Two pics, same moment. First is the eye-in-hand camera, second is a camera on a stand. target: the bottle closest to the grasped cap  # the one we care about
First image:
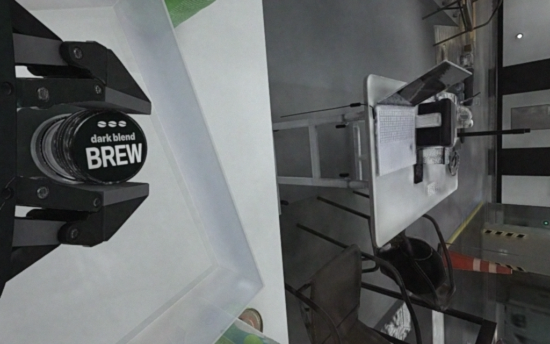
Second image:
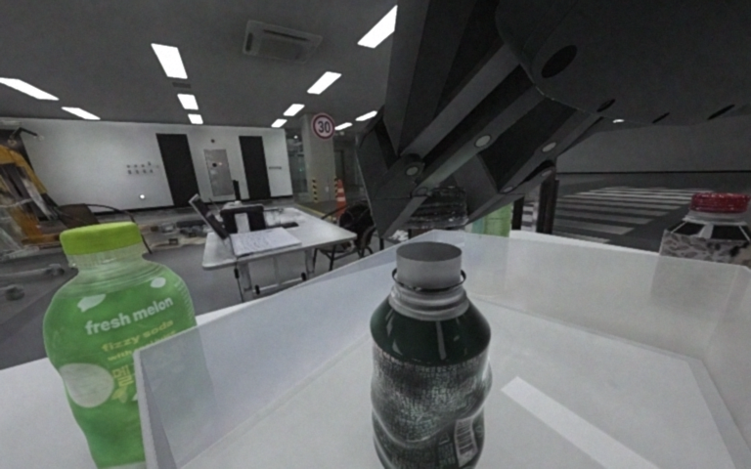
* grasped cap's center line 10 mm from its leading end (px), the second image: (427, 206)
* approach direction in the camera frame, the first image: [-0.73, -0.02, 0.68]
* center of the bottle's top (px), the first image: (88, 147)
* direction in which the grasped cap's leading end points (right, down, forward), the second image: [0.07, 0.99, 0.09]
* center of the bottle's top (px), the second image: (428, 250)
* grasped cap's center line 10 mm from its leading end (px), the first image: (105, 147)
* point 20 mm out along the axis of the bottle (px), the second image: (428, 212)
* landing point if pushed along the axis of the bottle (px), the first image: (88, 147)

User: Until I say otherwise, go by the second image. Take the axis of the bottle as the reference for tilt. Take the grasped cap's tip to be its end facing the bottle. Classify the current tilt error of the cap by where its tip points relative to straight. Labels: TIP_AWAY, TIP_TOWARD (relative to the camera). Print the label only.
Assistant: TIP_TOWARD

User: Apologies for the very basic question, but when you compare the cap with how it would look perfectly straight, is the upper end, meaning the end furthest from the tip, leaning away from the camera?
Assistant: Yes
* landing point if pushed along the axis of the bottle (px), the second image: (428, 250)
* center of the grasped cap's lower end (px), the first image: (96, 146)
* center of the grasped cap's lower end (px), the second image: (428, 225)
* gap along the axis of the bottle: 13 mm
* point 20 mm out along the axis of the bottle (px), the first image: (100, 146)
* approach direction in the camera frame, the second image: [0.05, 0.97, 0.24]
